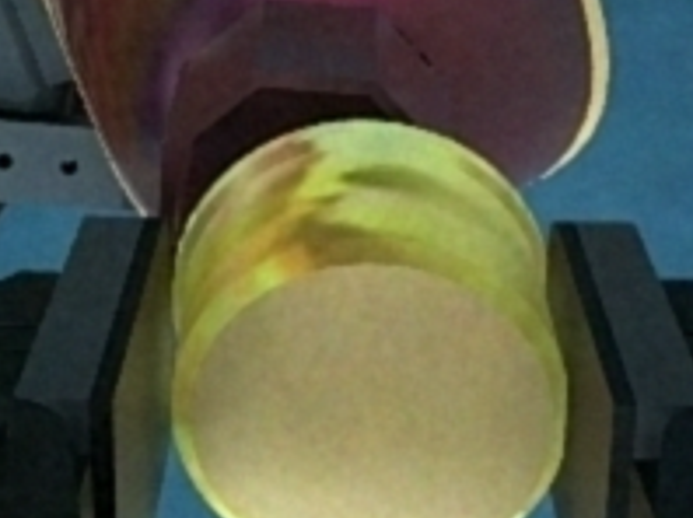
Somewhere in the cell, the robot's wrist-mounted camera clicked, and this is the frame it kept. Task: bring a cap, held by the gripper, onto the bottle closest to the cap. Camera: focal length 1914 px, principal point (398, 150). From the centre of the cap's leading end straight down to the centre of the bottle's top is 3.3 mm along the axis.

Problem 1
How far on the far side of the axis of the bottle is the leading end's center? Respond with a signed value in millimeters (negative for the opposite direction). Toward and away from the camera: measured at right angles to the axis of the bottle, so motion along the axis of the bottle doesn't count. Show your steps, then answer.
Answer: Leading end at (362, 288), bottle at (304, 209)
Gap along the axis ≈ 3.3 mm
Pushed straight on, it lands at (362, 270)
Its miss has a component of 59.4 px away from the camera
Scale that way ≈ 9.96 px/mm
Offset = 59.4 / 9.96 = 6.0 mm
Answer: 6.0

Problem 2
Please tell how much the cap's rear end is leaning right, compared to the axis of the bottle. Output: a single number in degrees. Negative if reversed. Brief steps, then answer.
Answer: Leading end at (362, 288)
20 mm back along its center line: (365, 404)
If it were straight, that would be at (362, 407)
The difference has a component of 2.7 px right
At about 12.61 px/mm, that's 2.7 / 12.61 = 0.2 mm
Its rear end leans asin(0.2 / 20) = 1° that way, so its leading end points left
Answer: 1
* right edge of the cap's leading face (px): (548, 291)
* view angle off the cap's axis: 27°
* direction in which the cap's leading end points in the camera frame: [-0.03, -0.40, 0.92]
